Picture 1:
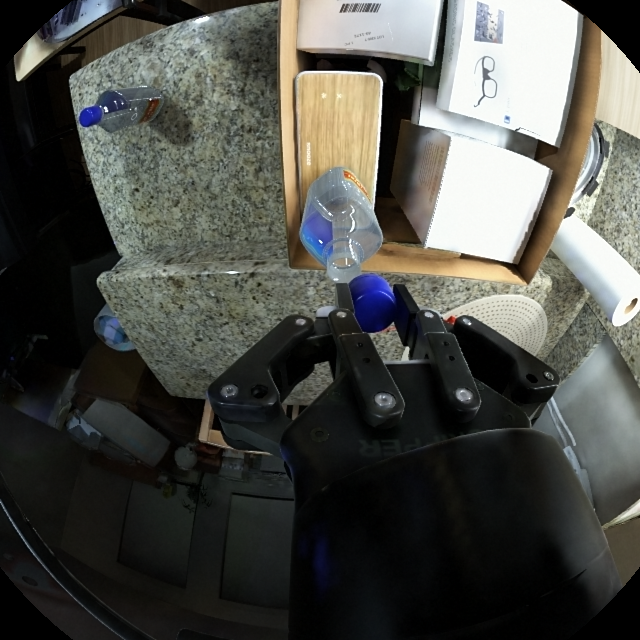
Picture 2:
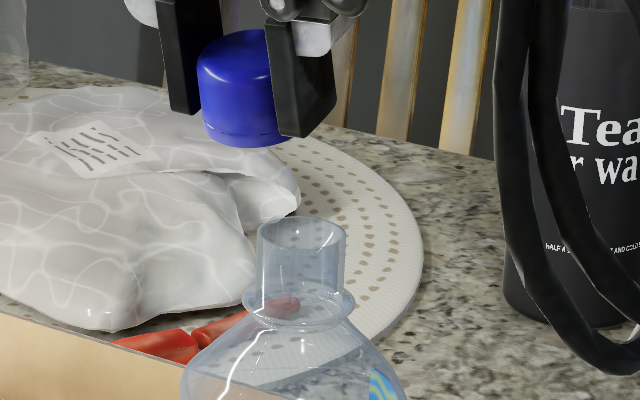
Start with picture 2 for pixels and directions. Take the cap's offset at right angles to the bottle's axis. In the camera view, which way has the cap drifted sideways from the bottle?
To the left
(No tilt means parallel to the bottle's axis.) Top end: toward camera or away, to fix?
away
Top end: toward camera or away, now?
toward
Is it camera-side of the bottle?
No.
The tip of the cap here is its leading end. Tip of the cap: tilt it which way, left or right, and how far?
8° to the left
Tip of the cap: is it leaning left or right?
Right.
